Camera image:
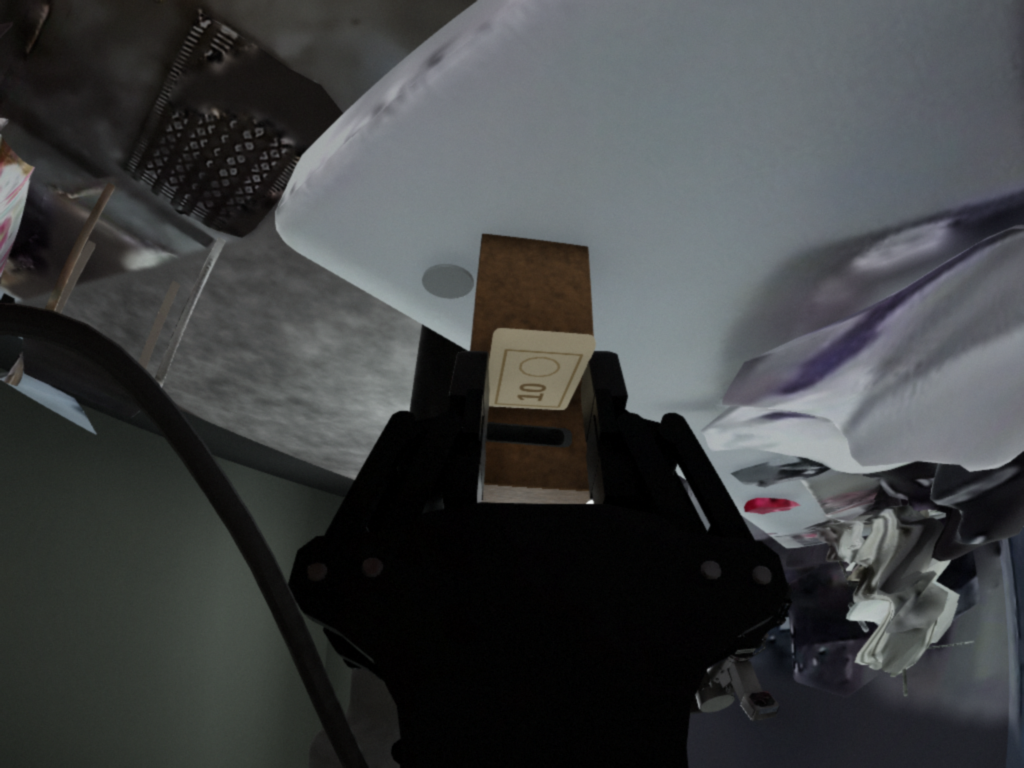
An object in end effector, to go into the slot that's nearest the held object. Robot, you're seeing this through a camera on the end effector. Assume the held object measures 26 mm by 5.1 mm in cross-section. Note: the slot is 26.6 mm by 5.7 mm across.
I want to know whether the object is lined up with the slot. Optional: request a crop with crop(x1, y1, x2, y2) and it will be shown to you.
crop(440, 280, 610, 450)
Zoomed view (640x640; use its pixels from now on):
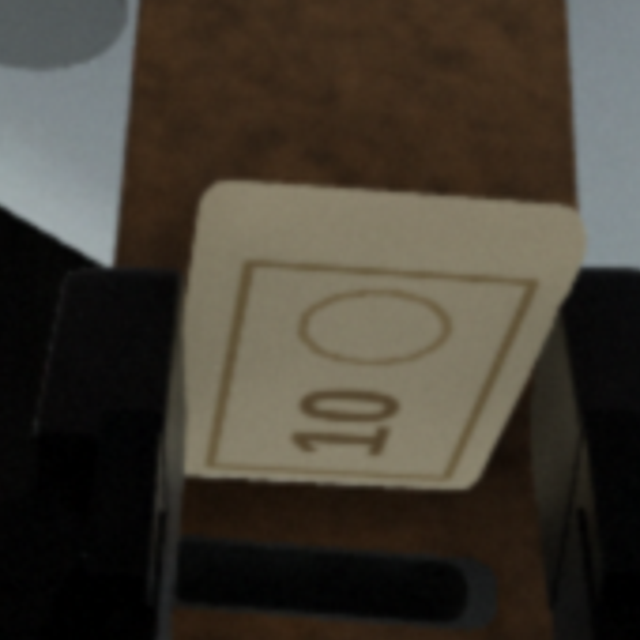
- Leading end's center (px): x=322, y=463
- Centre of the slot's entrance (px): x=317, y=582
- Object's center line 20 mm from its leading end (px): x=358, y=345
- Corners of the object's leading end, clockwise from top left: x=167, y=428, x=473, y=445, x=475, y=497, x=165, y=481
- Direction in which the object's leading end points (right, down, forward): [-0.11, 0.46, 0.88]
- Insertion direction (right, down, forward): [-0.13, 0.45, 0.89]
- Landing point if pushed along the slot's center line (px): x=302, y=517

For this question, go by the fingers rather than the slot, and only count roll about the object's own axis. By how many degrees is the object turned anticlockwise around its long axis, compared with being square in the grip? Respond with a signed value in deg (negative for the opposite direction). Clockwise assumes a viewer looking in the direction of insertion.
+1

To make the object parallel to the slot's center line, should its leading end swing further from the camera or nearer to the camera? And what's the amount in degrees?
Further, 1 degree

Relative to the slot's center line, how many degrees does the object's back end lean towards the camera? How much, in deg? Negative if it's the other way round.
-1

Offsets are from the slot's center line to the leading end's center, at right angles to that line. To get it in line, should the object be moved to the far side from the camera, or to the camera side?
To the camera side, 5.3 mm.

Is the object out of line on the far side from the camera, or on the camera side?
On the far side from the camera, 5.3 mm.

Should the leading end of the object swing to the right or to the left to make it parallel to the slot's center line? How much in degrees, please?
Left, 1 degree

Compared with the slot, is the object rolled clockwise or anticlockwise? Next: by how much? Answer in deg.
Anticlockwise, 2 degrees
